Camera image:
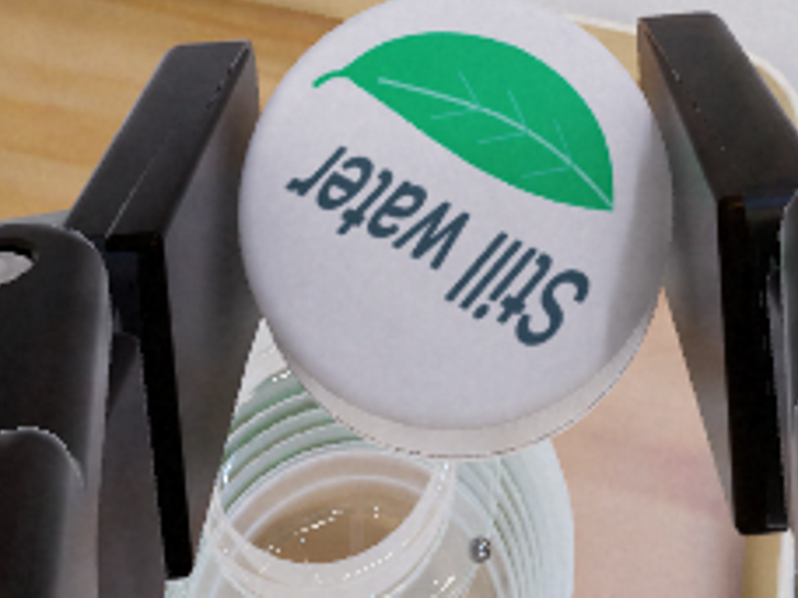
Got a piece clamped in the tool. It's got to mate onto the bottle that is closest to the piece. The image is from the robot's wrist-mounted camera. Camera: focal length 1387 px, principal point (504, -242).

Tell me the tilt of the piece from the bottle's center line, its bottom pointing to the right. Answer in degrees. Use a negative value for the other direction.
+4
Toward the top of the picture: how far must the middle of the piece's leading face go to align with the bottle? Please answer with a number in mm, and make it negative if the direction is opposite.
-8.9
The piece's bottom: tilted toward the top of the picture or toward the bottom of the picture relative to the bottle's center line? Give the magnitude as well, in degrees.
up, 6 degrees
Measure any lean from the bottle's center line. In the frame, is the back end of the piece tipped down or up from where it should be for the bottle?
down
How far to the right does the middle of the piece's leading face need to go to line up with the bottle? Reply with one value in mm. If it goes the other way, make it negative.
-11.5
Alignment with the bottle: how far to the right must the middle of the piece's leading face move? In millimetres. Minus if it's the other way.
-11.5
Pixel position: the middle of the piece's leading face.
(460, 238)
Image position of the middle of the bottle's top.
(321, 427)
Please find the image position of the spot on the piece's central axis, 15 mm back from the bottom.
(455, 188)
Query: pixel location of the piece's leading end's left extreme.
(259, 237)
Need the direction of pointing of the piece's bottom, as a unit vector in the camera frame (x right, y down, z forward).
[0.00, 0.53, 0.85]
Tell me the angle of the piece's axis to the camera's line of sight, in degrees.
13 degrees
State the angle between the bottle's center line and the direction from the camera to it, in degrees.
13 degrees
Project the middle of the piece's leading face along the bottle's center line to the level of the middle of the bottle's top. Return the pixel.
(449, 328)
